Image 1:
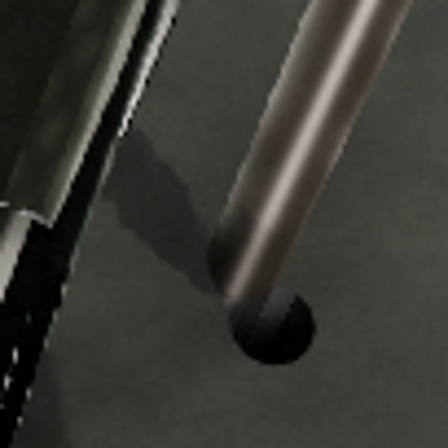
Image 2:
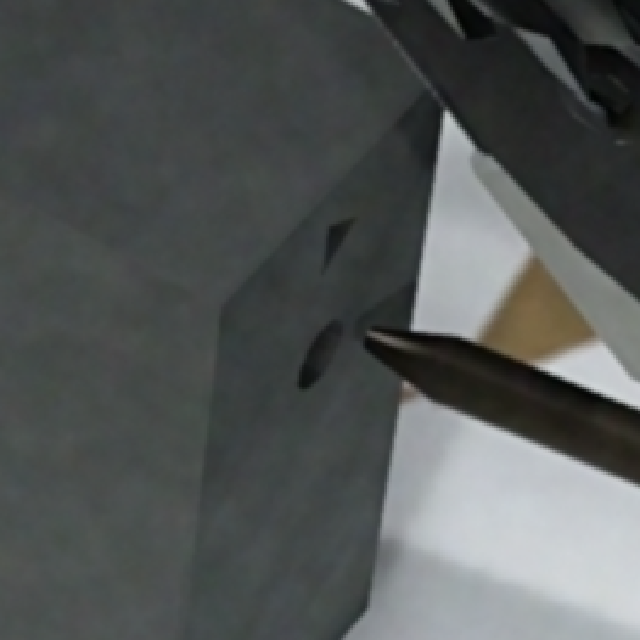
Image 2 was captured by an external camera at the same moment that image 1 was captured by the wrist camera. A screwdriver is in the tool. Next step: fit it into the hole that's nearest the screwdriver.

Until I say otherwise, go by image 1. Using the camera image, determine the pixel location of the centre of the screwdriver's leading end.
(231, 291)
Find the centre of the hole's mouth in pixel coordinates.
(272, 324)
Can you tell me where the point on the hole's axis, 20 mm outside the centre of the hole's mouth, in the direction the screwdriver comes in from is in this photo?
(337, 196)
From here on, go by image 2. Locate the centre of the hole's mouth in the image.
(320, 354)
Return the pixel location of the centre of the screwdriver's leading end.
(369, 338)
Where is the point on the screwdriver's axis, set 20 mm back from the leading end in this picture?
(586, 426)
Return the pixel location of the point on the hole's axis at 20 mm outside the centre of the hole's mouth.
(532, 470)
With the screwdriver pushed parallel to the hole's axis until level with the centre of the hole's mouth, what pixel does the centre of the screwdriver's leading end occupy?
(346, 325)
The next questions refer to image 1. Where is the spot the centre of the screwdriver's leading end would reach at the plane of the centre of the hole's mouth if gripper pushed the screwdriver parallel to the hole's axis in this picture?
(225, 305)
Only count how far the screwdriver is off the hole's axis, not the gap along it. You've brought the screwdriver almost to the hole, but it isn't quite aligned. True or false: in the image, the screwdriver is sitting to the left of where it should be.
True
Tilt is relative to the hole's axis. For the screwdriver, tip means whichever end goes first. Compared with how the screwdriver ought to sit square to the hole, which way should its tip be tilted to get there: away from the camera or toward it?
Toward it
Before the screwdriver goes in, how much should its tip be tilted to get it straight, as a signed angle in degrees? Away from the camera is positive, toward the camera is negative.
-8°
